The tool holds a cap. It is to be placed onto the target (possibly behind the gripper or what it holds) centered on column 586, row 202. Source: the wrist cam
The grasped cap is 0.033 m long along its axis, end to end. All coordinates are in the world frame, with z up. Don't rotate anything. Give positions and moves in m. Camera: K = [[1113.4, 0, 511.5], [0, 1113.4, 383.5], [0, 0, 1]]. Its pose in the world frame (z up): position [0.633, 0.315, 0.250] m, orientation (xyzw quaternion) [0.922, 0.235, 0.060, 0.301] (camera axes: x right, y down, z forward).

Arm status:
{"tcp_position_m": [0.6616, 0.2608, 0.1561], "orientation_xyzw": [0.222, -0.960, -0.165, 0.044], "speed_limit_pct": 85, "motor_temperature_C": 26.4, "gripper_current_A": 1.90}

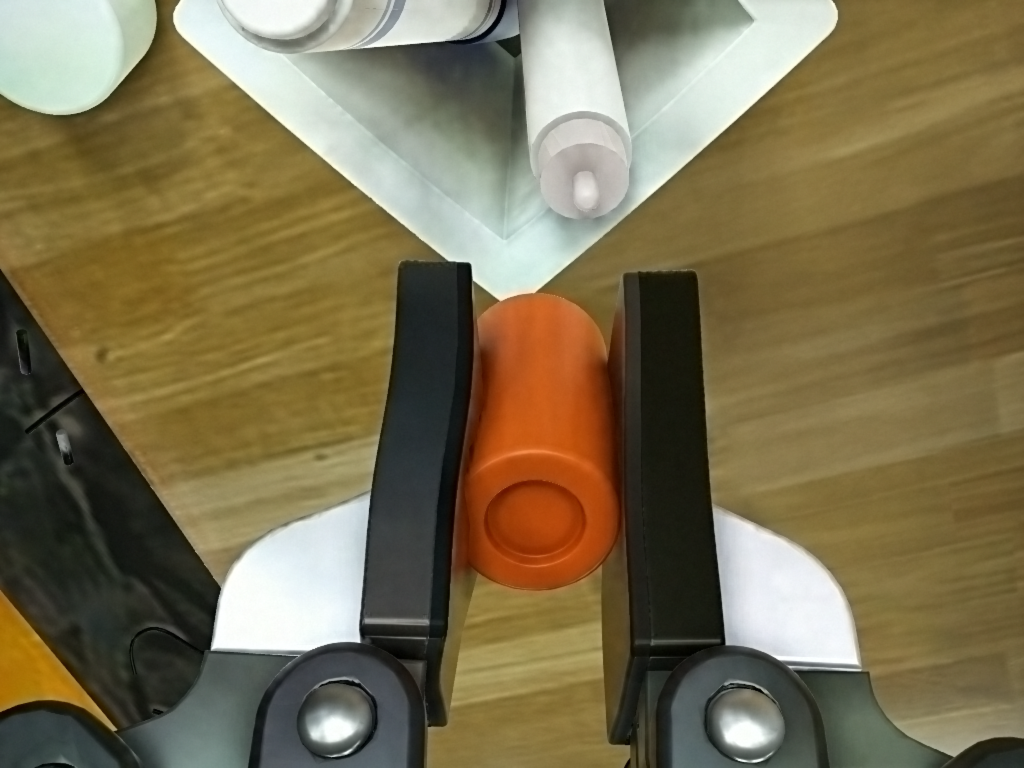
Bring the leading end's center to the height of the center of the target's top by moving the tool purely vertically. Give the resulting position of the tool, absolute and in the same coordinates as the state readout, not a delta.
[0.6616, 0.2608, 0.1258]
